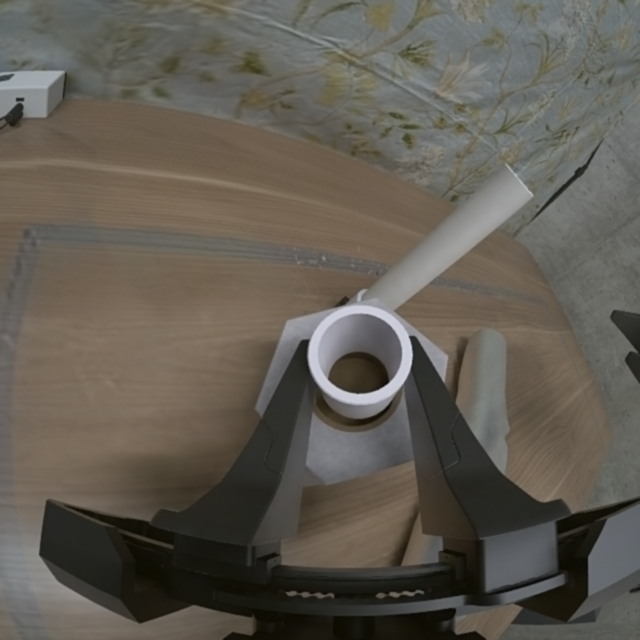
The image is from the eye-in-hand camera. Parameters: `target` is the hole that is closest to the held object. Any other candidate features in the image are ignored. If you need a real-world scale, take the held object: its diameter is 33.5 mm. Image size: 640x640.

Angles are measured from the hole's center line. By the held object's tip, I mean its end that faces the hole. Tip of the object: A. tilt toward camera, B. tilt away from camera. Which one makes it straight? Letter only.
A
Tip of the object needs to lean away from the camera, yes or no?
No
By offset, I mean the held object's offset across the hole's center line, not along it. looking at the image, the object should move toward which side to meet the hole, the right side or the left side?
the left side
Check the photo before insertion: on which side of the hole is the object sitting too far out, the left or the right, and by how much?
The right, 1.9 mm
